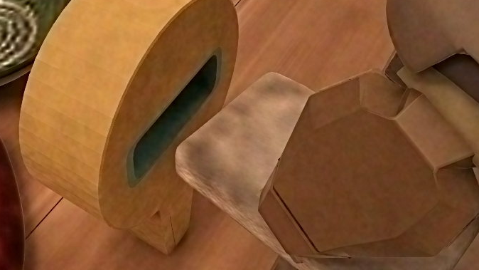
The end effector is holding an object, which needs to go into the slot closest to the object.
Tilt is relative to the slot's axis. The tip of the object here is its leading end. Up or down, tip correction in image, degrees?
Down 10°
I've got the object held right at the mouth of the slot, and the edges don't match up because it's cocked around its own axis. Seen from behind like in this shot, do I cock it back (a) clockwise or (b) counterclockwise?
a
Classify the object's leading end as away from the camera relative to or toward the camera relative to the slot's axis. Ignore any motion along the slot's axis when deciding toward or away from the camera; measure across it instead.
toward
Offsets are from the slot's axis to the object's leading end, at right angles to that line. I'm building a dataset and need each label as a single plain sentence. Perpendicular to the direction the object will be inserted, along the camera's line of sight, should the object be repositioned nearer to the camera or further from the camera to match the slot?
It should be repositioned further from the camera.
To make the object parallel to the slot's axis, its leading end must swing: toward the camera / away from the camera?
toward
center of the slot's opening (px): (178, 114)
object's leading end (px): (222, 116)
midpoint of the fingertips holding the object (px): (314, 188)
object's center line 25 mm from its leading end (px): (265, 146)
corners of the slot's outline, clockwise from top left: (217, 49), (215, 87), (135, 184), (131, 147)
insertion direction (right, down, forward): [-0.80, -0.36, 0.47]
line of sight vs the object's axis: 67 degrees
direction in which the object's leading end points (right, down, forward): [-0.67, -0.48, 0.56]
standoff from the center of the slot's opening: 23.6 mm
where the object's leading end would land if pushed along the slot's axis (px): (180, 97)
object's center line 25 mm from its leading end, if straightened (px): (271, 139)
